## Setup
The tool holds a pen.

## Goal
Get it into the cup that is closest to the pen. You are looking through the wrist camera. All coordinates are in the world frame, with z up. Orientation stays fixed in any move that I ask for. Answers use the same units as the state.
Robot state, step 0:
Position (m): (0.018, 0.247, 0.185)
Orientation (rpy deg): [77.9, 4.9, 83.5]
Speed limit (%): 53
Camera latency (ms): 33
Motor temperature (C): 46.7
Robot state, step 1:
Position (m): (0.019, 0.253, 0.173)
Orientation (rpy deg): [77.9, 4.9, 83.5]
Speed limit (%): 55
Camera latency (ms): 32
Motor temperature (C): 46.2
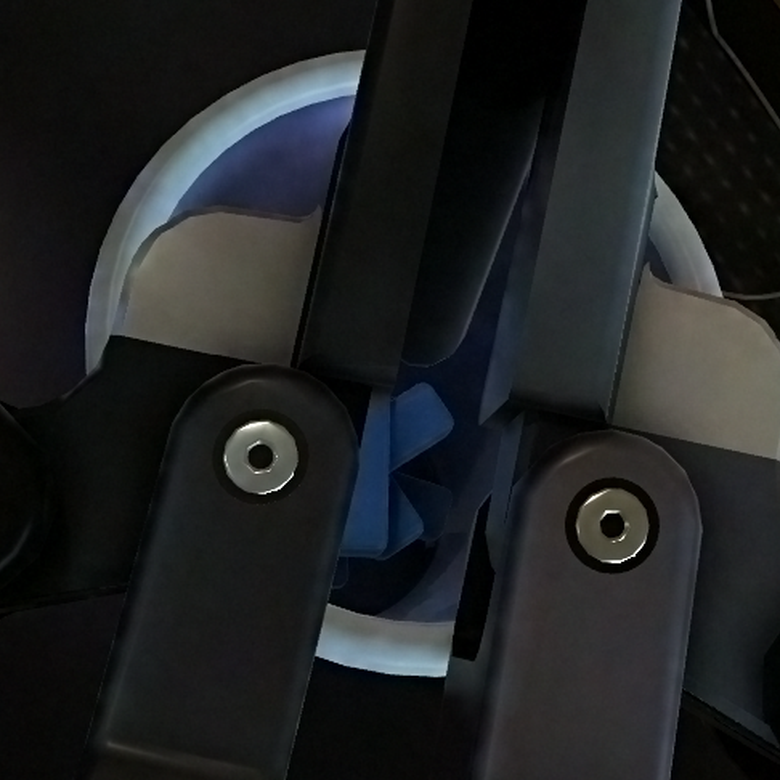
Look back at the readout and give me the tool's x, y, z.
(0.019, 0.253, 0.173)

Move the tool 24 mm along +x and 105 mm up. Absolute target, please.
(0.043, 0.253, 0.278)
